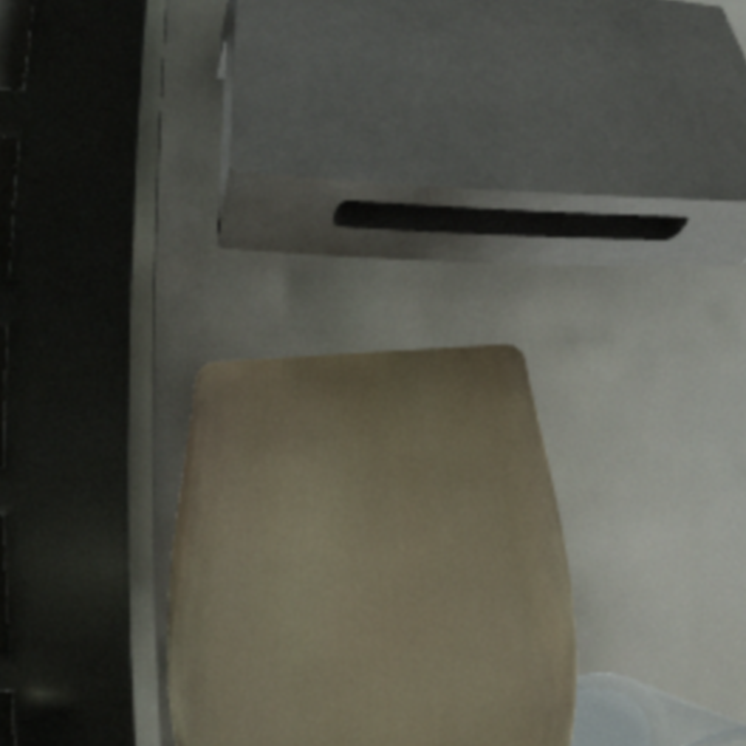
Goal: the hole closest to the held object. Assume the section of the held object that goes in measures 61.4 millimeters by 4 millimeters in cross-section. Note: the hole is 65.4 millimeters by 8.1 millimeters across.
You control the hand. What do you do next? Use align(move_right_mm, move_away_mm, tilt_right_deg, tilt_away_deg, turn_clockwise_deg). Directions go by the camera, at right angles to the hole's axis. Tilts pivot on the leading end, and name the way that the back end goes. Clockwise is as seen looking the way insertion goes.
align(31.4, -18.5, 0, 12, 15)
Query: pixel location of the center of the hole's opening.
(522, 223)
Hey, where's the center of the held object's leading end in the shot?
(359, 354)
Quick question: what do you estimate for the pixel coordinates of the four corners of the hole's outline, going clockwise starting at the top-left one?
(339, 199), (693, 216), (672, 240), (329, 226)
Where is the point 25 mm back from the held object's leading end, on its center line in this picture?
(364, 474)
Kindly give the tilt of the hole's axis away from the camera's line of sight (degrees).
60
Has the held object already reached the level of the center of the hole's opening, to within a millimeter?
No
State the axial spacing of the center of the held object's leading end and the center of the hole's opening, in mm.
12
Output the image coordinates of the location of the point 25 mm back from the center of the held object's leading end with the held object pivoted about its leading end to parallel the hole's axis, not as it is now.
(367, 485)
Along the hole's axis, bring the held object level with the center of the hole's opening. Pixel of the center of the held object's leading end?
(355, 294)
